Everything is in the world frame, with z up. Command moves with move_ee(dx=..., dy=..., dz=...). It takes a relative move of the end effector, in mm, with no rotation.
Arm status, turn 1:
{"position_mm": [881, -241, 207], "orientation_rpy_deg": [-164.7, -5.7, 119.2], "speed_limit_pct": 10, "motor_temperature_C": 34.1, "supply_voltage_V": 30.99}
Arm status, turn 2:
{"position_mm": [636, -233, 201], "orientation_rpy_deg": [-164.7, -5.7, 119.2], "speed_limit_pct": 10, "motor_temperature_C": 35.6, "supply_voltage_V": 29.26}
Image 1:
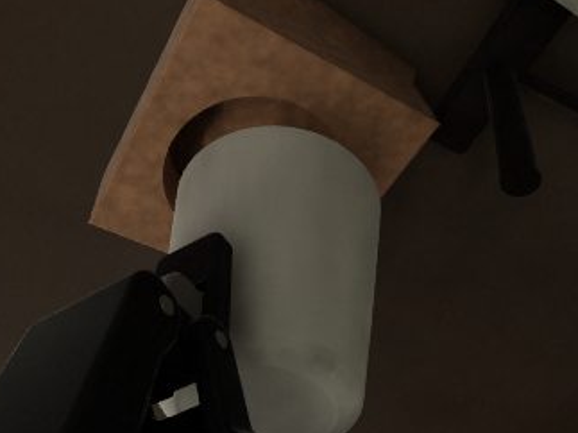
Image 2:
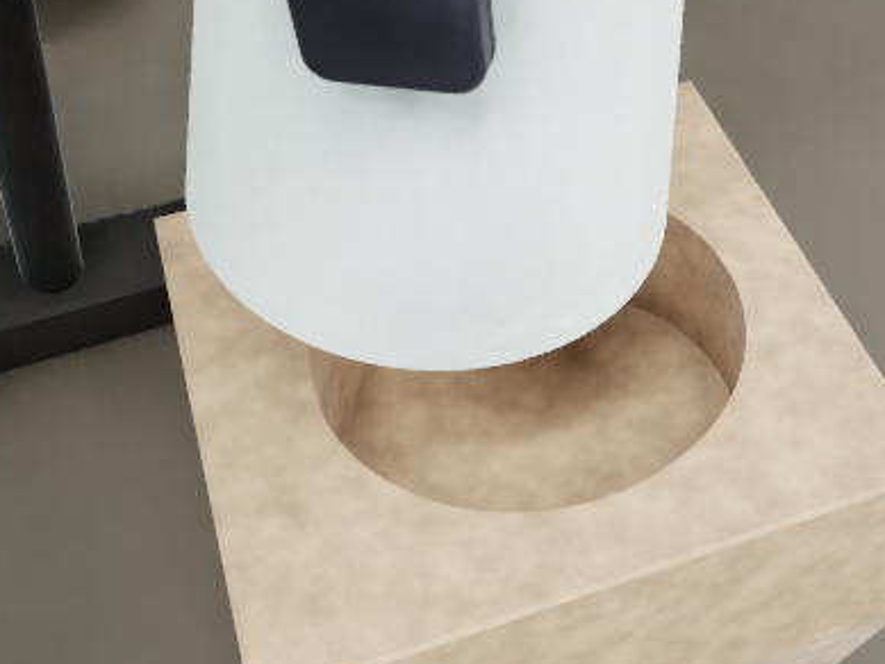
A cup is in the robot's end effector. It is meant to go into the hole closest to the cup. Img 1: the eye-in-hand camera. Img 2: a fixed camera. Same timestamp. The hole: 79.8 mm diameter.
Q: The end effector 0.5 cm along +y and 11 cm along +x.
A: move_ee(dx=110, dy=5, dz=0)

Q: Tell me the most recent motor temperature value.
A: 35.6 C
